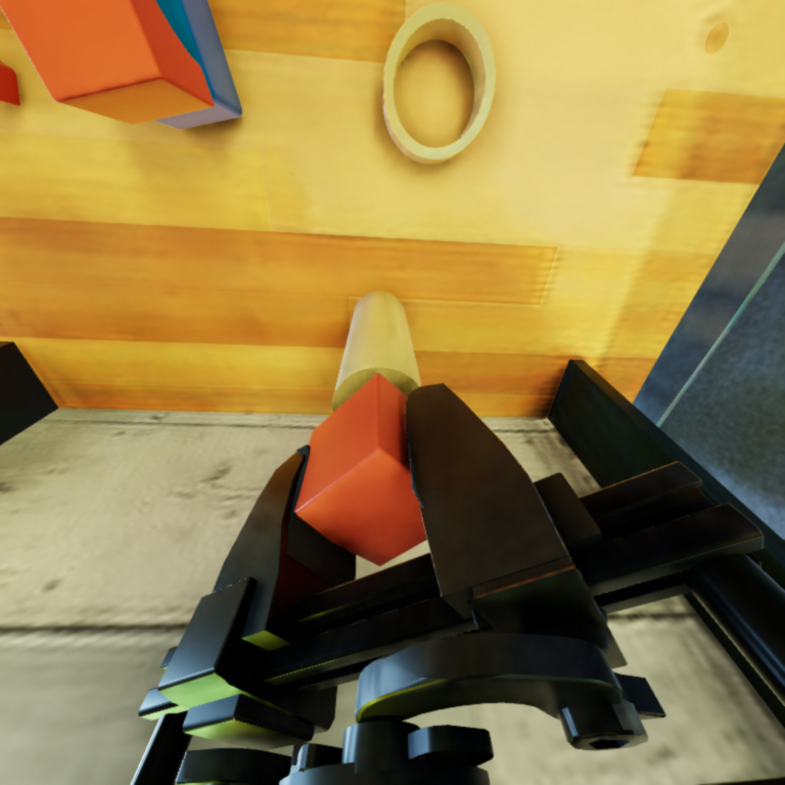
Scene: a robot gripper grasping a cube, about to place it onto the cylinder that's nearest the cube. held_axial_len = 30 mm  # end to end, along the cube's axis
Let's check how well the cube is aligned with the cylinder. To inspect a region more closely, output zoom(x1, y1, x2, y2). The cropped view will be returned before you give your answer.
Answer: zoom(290, 330, 550, 590)
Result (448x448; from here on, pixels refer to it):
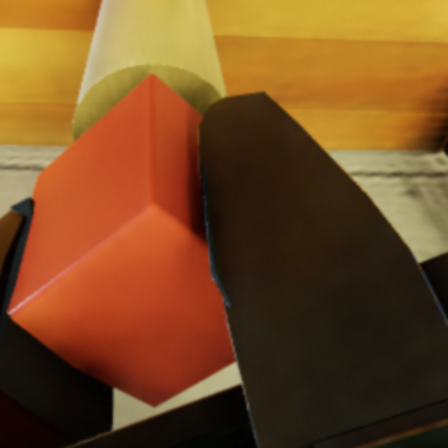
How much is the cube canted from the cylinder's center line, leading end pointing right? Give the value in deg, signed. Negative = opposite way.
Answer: 0
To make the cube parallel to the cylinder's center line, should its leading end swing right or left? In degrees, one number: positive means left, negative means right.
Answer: 0
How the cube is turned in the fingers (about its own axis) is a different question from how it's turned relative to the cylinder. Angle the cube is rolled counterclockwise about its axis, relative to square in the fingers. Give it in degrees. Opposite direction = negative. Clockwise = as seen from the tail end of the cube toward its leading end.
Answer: 12
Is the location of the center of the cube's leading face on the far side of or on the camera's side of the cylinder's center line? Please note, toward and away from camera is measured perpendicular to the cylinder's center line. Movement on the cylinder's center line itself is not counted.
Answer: far side
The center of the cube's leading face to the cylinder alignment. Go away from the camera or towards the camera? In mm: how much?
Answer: 5.1 mm towards
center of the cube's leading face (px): (154, 173)
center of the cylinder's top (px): (153, 135)
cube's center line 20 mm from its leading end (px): (153, 260)
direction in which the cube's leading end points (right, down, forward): [-0.03, -0.53, 0.85]
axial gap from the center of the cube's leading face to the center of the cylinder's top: 4.7 mm
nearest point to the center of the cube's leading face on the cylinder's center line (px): (153, 150)
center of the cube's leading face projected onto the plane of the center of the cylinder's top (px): (154, 157)
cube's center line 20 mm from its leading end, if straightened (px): (153, 261)
